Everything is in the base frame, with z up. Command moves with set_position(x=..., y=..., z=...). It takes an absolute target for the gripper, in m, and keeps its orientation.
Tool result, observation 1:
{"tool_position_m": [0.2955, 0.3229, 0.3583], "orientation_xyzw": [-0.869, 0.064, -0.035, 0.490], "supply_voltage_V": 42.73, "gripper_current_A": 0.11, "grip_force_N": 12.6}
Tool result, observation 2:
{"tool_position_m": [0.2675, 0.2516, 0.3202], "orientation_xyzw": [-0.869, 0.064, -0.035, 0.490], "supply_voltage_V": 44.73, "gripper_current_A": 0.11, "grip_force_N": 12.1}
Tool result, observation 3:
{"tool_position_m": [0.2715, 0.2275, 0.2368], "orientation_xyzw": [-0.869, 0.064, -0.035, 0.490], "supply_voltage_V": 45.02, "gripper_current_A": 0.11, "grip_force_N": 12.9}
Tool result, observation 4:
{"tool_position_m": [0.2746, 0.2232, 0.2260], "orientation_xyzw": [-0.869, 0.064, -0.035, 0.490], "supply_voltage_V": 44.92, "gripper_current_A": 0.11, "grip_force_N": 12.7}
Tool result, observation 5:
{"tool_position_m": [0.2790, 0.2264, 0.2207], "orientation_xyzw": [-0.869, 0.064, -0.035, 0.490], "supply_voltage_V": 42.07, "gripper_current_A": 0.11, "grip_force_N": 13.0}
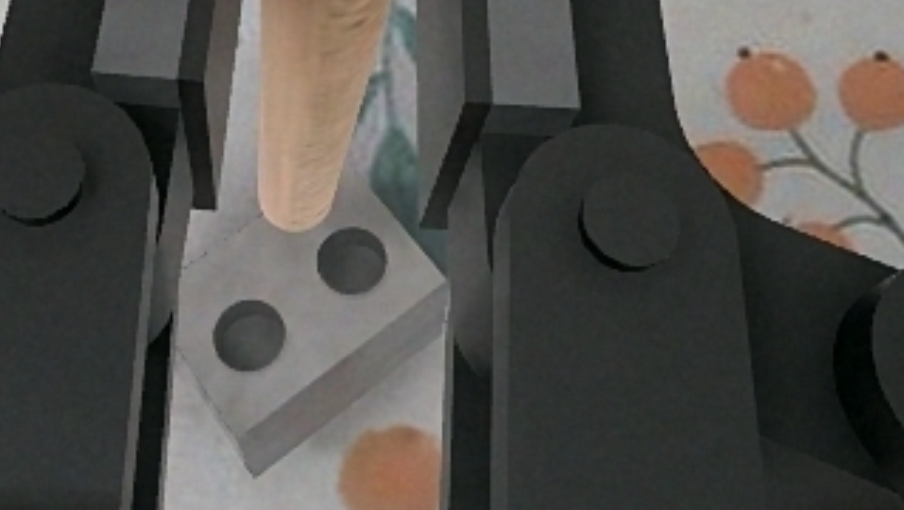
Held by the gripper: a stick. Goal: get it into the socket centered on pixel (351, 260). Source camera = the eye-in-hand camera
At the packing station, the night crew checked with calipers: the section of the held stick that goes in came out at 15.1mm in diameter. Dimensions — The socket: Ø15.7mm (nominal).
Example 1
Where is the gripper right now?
[0.2790, 0.2264, 0.2207]
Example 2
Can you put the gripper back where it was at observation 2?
set_position(x=0.2675, y=0.2516, z=0.3202)
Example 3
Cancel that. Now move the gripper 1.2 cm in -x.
set_position(x=0.2670, y=0.2264, z=0.2207)
